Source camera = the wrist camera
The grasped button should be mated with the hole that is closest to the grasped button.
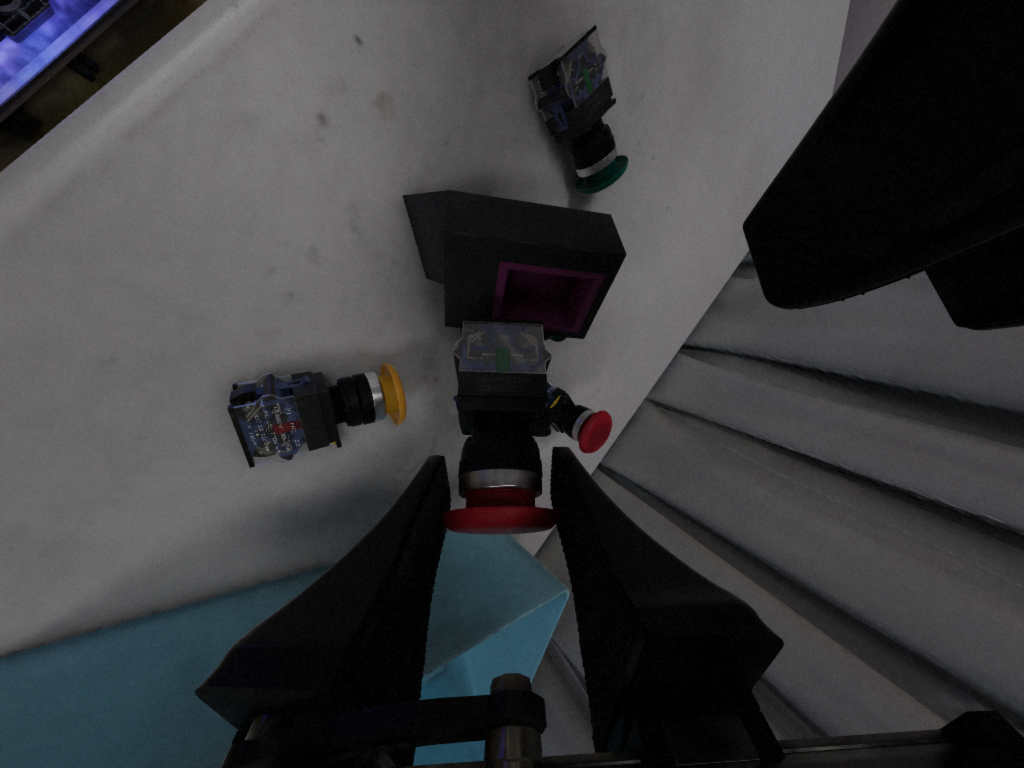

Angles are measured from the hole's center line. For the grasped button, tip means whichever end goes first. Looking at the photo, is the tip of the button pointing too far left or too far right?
It's pointing too far right.
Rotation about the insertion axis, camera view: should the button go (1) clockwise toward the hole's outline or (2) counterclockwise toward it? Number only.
1
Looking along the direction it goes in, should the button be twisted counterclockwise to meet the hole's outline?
No.
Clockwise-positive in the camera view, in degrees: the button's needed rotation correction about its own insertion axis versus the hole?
5°
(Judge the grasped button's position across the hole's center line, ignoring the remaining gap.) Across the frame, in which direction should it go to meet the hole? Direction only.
right
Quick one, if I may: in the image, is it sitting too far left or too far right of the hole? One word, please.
left
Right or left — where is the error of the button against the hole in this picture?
Left
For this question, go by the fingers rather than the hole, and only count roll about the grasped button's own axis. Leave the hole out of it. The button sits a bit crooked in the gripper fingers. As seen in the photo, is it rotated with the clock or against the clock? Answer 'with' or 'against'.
with
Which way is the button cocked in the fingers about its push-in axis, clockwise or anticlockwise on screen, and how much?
clockwise, 6°
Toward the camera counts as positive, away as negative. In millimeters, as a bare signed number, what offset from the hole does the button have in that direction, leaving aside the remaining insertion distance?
-1
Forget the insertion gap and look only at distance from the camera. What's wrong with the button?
Too far from the camera.
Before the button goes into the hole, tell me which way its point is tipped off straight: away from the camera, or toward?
Toward
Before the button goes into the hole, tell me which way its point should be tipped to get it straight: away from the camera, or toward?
Away
